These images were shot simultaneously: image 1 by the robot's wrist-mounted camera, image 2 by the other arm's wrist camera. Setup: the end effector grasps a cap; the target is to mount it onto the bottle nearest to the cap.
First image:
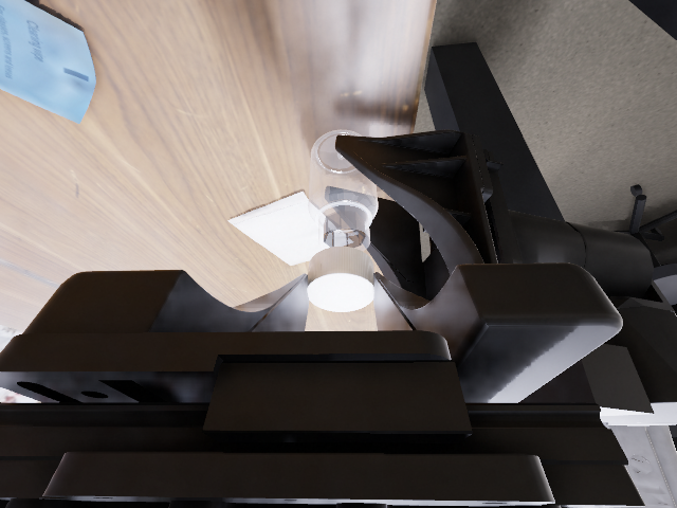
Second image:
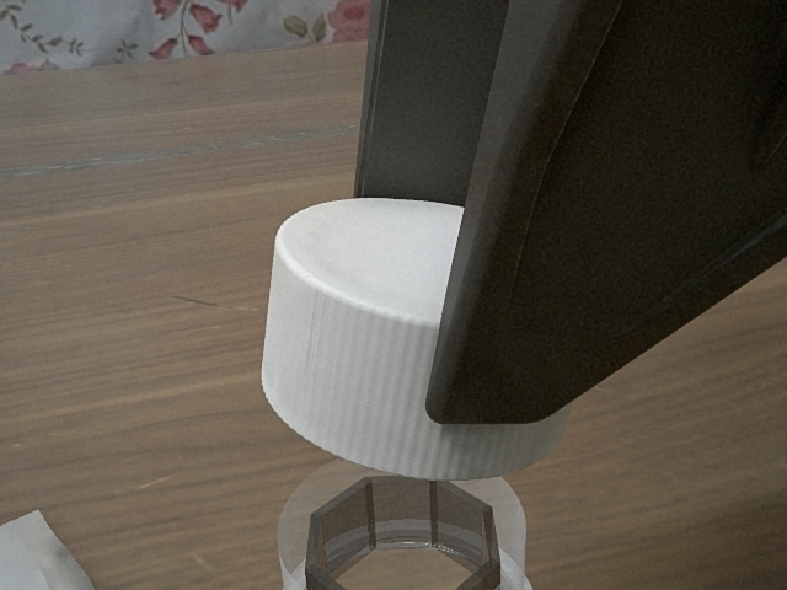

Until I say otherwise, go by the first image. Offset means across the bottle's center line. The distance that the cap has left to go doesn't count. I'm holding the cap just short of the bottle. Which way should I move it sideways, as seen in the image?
Right.
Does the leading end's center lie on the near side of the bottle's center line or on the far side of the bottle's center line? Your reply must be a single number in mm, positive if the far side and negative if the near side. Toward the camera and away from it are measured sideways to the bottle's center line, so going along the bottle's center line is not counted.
-3
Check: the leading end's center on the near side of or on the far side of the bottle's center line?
near side
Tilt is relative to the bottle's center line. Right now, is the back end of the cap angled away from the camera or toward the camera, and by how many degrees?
Toward the camera, 11.3 degrees
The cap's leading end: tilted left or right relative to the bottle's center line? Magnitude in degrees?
right, 1.0 degrees
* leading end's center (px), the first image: (341,268)
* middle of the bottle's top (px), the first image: (344,239)
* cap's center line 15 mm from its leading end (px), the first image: (340,290)
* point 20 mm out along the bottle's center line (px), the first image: (344,268)
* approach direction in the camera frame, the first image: [-0.01, -0.86, 0.50]
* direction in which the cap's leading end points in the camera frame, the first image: [0.01, -0.75, 0.66]
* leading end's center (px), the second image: (415,387)
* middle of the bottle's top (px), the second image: (401,536)
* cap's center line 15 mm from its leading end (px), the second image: (435,274)
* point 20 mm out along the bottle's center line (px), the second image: (396,409)
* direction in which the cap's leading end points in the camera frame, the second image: [-0.15, 0.90, 0.41]
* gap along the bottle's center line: 21 mm
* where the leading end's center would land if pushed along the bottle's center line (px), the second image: (419,520)
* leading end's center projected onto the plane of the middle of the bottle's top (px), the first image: (340,237)
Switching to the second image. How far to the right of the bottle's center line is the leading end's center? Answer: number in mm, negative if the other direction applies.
+2
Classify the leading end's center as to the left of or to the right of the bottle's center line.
right
